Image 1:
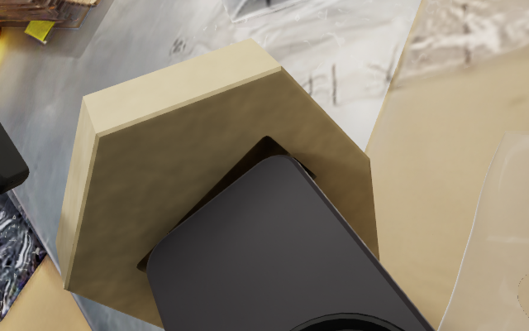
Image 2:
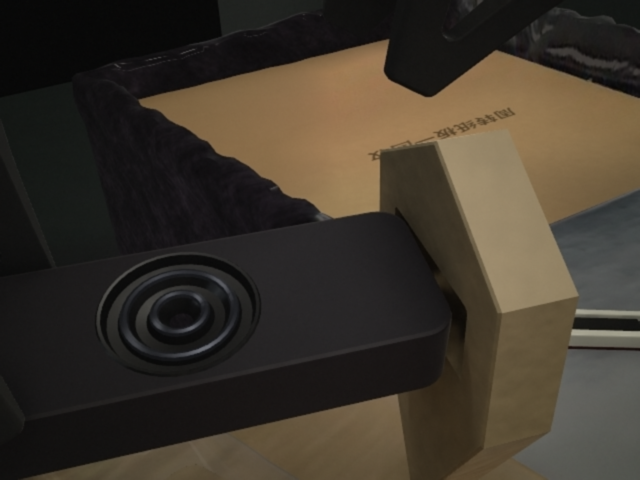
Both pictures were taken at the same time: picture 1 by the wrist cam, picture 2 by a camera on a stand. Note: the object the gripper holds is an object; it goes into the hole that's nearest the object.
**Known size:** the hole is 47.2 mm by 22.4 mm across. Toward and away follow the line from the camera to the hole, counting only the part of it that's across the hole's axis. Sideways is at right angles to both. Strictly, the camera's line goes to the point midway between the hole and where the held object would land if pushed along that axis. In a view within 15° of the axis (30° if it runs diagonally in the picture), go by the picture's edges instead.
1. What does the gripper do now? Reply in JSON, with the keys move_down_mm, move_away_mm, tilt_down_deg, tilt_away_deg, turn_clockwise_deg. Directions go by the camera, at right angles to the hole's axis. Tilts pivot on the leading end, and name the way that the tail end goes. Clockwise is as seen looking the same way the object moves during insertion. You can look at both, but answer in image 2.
{"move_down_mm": -0.5, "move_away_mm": 0.9, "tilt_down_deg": 1, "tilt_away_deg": 0, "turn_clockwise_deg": -8}
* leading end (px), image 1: [230, 218]
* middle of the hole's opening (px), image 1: [228, 220]
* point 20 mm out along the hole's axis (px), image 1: [258, 273]
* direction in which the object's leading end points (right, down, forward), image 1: [-0.38, -0.53, 0.76]
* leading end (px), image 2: [425, 288]
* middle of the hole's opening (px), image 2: [425, 287]
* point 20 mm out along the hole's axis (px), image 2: [352, 302]
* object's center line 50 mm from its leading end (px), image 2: [234, 324]
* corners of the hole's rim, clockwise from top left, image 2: [394, 204], [468, 310], [460, 380], [393, 268]
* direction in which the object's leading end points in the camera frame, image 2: [0.97, -0.16, 0.20]
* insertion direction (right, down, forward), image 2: [0.96, -0.19, 0.20]
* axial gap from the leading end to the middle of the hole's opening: 0.4 mm
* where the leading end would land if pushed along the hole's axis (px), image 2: [427, 288]
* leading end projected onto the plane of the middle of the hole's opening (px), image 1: [230, 217]

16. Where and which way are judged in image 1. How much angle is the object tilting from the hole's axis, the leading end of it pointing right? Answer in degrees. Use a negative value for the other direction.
1

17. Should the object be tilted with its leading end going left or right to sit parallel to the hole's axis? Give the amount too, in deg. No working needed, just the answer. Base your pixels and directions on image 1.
left, 1 degree
